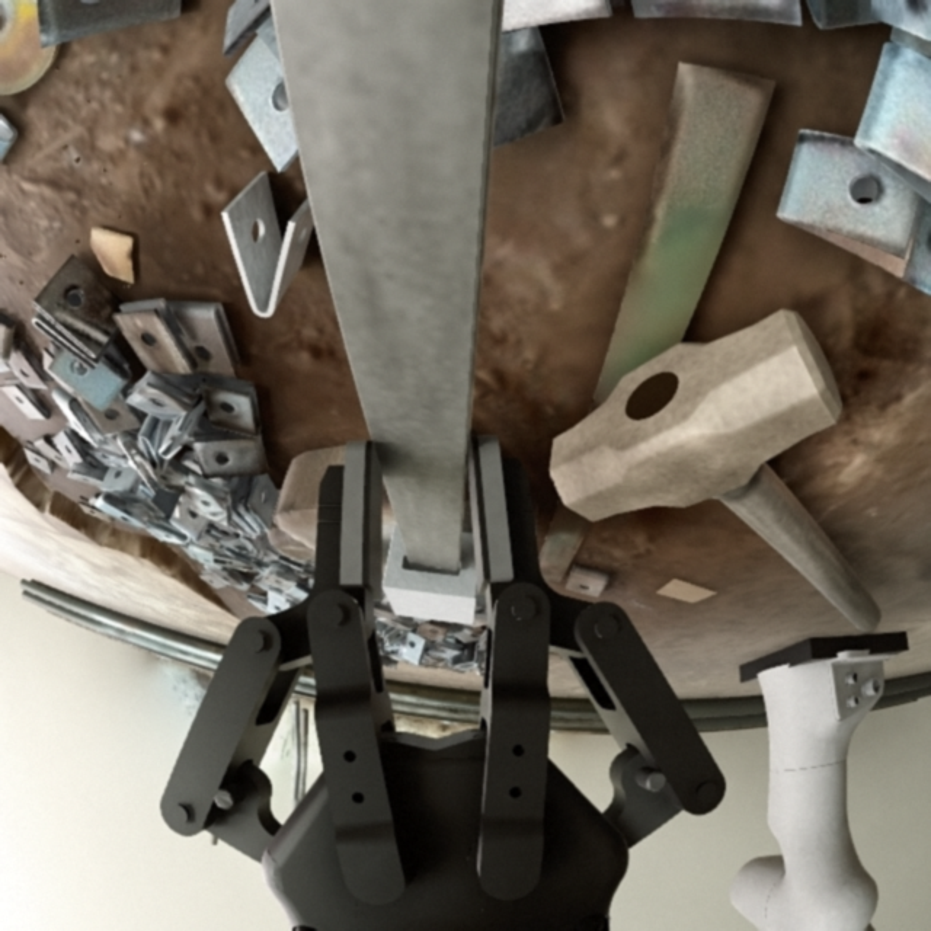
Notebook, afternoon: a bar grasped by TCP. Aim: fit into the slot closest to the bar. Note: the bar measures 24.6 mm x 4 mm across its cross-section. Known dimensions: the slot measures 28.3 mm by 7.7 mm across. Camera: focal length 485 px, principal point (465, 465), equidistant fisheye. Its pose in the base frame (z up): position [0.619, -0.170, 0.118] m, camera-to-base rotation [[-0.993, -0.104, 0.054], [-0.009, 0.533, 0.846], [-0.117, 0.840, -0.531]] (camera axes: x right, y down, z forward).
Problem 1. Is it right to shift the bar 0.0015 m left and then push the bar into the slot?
No. Swing the bar's rear end 7° away from the camera, pivoting on its leading end. Twist it 4° counterclockwise, as seen from its rear end. Then make that move, and guide it straight in.
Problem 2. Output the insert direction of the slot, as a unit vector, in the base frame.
[0.00, 1.00, 0.00]
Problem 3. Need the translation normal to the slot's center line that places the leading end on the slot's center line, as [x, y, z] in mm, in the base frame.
[1.3, 0.0, 1.1]
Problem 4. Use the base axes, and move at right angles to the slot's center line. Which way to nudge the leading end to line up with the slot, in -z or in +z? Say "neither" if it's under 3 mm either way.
neither
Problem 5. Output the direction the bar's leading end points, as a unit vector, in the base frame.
[0.03, 0.99, -0.11]
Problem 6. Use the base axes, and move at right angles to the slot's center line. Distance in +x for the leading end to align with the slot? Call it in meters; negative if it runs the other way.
0.0013
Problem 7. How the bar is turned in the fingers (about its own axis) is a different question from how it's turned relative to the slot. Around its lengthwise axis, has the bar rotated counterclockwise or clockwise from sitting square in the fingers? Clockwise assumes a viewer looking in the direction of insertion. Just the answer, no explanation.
clockwise
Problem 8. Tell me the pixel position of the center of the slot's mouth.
(431, 565)
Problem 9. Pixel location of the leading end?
(434, 562)
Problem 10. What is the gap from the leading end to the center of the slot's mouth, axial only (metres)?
0.0007
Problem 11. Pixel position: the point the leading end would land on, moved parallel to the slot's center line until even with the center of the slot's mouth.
(434, 563)
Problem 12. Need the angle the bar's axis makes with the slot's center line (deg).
7
